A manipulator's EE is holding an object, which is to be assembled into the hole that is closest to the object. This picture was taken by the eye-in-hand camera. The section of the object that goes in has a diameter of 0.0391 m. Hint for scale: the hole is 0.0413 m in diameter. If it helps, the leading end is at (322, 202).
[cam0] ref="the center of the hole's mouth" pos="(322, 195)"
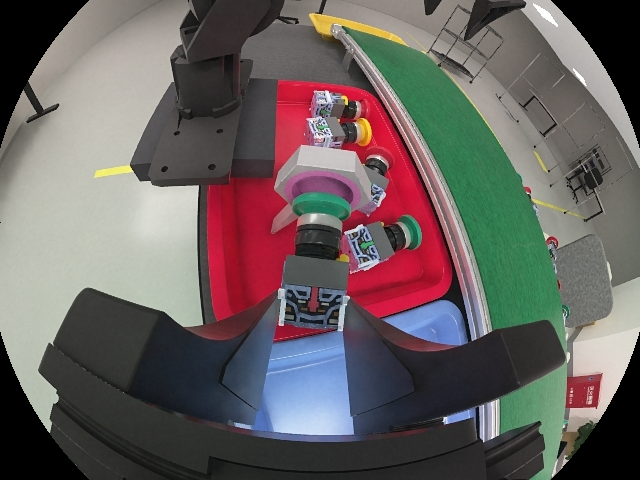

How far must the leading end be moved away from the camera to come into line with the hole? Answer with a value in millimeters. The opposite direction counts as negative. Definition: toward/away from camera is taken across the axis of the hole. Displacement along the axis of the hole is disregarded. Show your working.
Leading end at (322, 202), hole at (322, 195)
Gap along the axis ≈ 3.1 mm
Pushed straight in, it lands at (322, 198)
Its miss has a component of 2.7 px further from the camera
Scale that way ≈ 0.82 px/mm
Offset = 2.7 / 0.82 = 3.3 mm
=> -3.3
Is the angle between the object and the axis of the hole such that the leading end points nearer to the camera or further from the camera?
nearer
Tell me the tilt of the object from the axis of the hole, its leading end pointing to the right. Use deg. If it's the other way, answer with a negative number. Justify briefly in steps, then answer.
Leading end at (322, 202)
50 mm back along its center line: (314, 276)
If it were straight, that would be at (313, 274)
The difference has a component of 1.1 px to the right
At about 1.67 px/mm, that's 1.1 / 1.67 = 0.7 mm
Its back end leans asin(0.7 / 50) = 1° that way, so its leading end points to the left
=> -1
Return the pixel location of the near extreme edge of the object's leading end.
(323, 190)
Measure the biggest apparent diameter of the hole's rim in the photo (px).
62
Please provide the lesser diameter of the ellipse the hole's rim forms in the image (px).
35
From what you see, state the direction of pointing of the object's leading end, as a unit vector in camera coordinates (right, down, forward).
[0.10, -0.96, 0.25]
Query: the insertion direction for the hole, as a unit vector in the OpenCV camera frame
[0.11, -0.92, 0.39]
